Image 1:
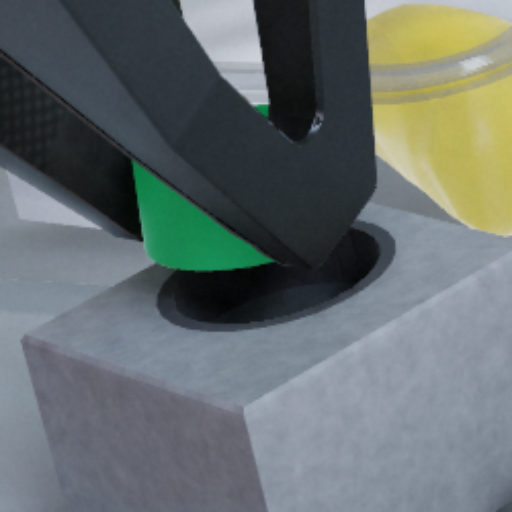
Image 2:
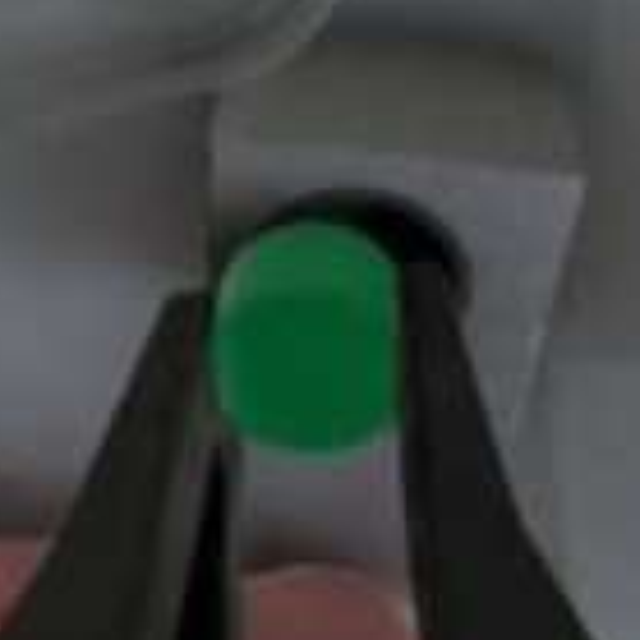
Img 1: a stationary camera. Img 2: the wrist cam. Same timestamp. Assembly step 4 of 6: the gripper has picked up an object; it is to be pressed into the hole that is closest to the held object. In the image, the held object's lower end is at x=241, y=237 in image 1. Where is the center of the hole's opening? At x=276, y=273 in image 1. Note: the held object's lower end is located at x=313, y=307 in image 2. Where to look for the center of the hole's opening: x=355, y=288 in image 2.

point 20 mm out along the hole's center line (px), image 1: x=236, y=107
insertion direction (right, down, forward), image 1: [0.21, 0.92, 0.34]
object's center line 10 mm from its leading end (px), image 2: x=308, y=363
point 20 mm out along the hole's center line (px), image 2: x=349, y=419
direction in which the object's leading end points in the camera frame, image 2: [0.09, -0.59, 0.81]
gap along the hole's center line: 4 mm
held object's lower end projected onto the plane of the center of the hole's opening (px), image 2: x=314, y=286
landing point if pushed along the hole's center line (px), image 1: x=248, y=267

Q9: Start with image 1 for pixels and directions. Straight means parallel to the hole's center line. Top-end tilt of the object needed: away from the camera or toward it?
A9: The top end needs tilting 3.9° toward the camera.

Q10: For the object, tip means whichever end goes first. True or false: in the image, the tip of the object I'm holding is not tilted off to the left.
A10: False

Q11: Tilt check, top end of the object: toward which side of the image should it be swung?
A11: Left

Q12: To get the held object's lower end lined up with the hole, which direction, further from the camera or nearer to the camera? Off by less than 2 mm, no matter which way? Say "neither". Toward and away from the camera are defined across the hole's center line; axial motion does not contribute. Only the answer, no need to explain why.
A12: nearer

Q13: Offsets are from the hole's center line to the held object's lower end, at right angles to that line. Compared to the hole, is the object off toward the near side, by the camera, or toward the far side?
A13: Toward the far side, 4 mm.

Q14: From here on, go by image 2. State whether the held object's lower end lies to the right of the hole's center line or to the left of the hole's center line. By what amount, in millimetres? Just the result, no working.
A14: left, 5 mm
